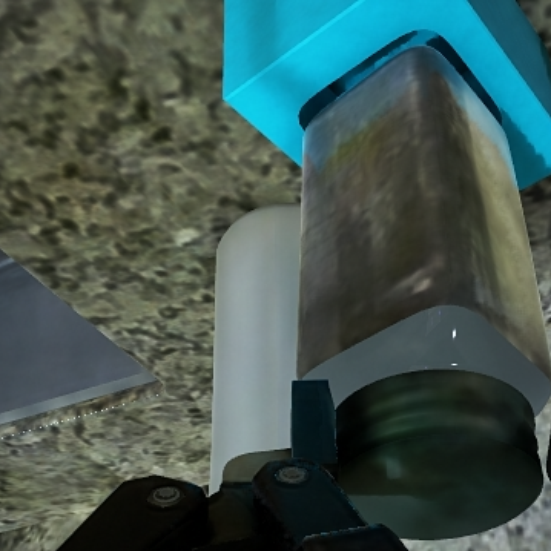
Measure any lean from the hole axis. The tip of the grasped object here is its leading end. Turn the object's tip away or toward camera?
toward

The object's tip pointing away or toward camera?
away

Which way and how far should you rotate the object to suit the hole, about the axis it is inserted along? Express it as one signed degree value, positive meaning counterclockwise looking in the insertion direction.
-2.7°
